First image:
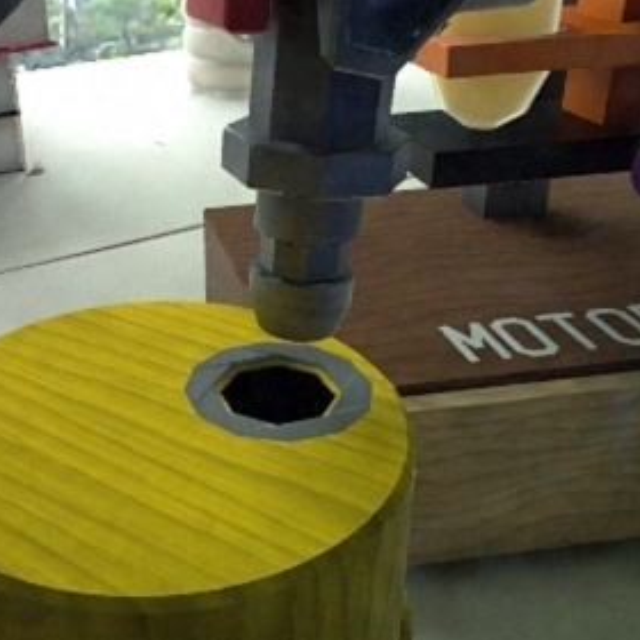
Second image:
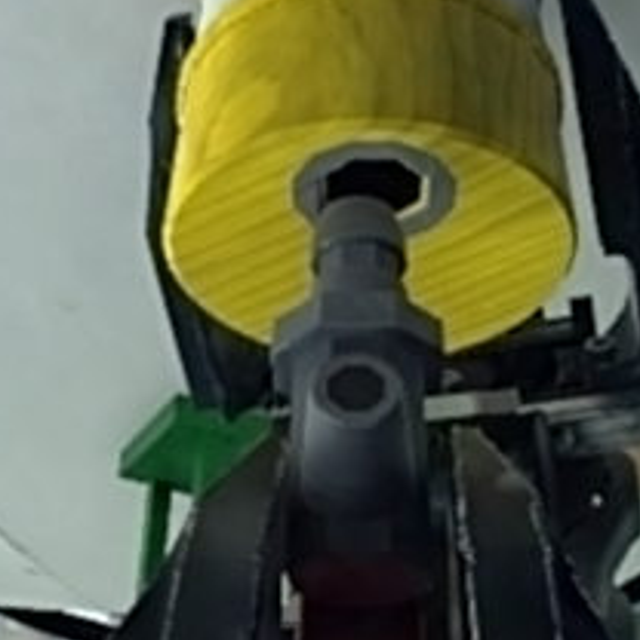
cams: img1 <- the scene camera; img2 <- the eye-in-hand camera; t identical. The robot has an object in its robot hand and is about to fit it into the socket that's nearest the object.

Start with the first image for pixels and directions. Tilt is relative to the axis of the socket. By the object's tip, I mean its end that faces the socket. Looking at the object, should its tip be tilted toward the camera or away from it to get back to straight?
away
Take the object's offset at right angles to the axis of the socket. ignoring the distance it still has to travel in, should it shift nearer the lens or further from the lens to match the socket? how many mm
nearer the lens, 3.1 mm
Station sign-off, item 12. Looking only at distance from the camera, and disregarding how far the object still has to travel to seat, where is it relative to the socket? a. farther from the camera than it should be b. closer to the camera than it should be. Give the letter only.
a
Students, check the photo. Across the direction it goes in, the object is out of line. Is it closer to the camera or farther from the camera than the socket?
Farther
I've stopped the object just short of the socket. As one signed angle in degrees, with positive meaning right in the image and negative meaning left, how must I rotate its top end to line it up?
-4°
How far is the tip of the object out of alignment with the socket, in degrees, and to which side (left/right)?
4 degrees, left
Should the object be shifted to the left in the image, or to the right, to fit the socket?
It should be shifted to the left.
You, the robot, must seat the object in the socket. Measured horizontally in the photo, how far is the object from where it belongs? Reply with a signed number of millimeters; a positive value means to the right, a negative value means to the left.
+2.0 mm
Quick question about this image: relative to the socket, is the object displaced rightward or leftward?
It's displaced rightward.
